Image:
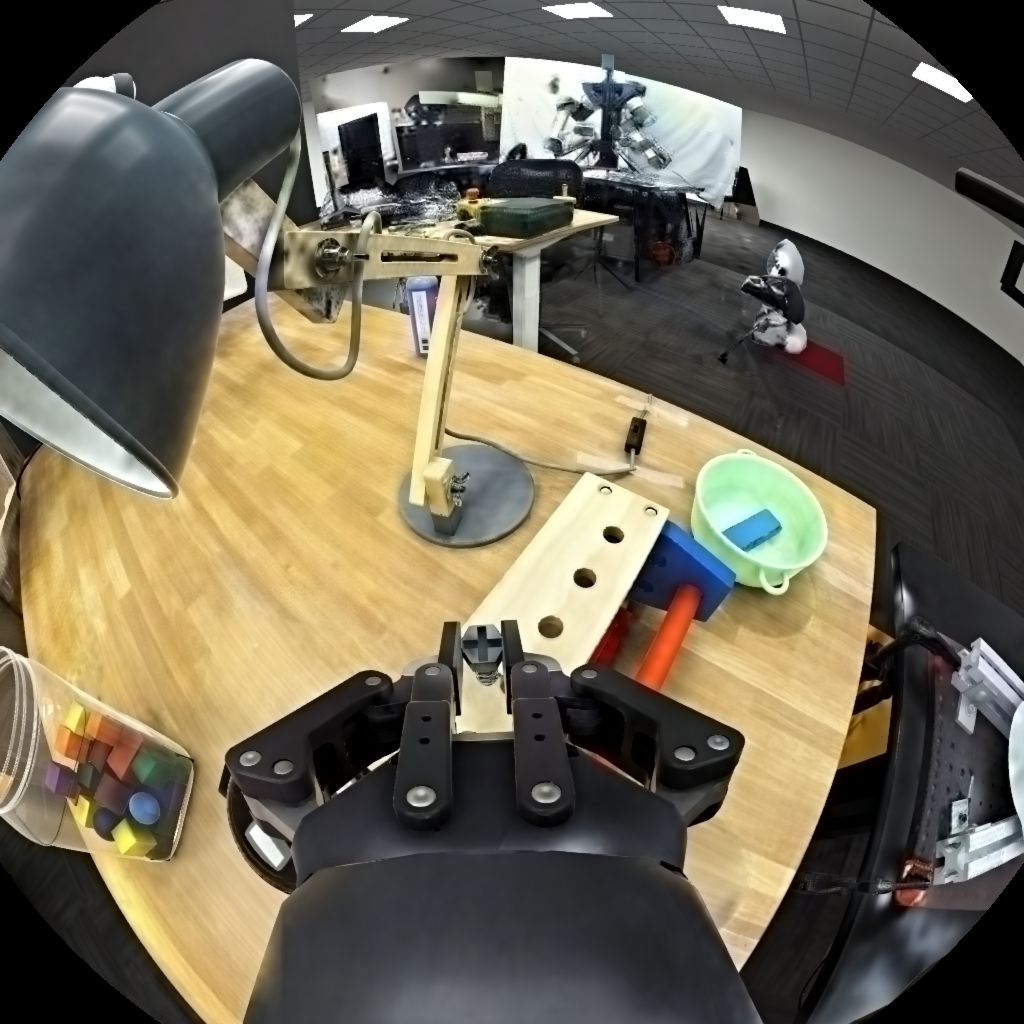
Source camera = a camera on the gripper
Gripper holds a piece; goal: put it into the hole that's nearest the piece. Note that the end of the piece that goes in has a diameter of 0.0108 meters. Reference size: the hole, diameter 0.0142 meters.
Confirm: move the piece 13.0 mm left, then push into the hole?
No. That move goes the wrong way. Shift the piece 13.0 mm right. Then slide it straight in.
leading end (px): [487, 679]
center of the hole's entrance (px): [513, 683]
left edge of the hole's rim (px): [499, 684]
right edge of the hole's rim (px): [526, 682]
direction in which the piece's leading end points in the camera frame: [-0.01, 0.63, 0.78]
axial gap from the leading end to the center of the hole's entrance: 9.8 mm
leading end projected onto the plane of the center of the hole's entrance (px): [488, 685]
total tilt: 2 degrees
